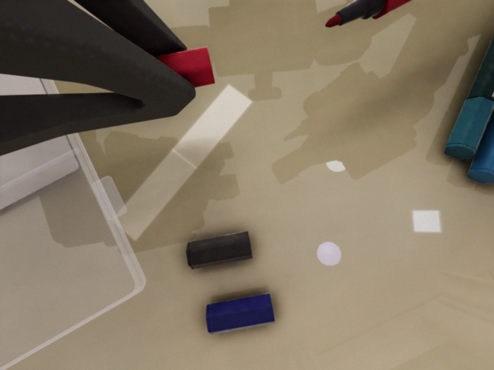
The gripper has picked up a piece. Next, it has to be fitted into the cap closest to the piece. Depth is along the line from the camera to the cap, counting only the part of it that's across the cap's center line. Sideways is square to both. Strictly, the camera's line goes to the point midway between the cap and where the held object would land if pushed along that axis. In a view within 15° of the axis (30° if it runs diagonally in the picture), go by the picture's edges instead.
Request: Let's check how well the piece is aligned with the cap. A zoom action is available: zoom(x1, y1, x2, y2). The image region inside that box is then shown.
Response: zoom(160, 0, 440, 280)
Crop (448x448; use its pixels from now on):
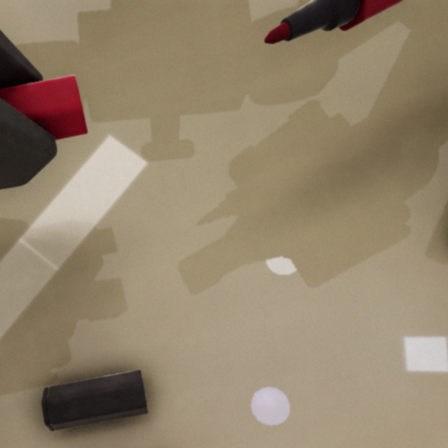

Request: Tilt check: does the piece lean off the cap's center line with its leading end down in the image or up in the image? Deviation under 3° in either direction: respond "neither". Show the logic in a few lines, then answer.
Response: Leading end at x=264, y=41
10 mm back along its center line: x=310, y=17
If it were straight, that would be at x=316, y=31
The difference has a component of 15.4 px up in the image
At about 6.4 px/mm, that's 15.4 / 6.4 = 2.4 mm
Its rear end leans asin(2.4 / 10) = 14° that way, so its leading end points down in the image
Final answer: down

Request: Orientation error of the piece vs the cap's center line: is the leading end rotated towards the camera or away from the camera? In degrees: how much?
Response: 9° towards
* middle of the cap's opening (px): x=81, y=104
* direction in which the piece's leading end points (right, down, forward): [-0.87, 0.49, -0.07]
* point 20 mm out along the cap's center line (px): x=180, y=84
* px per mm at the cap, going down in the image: 5.7
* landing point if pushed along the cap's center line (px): x=76, y=78
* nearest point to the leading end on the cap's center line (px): x=253, y=70
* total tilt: 17°
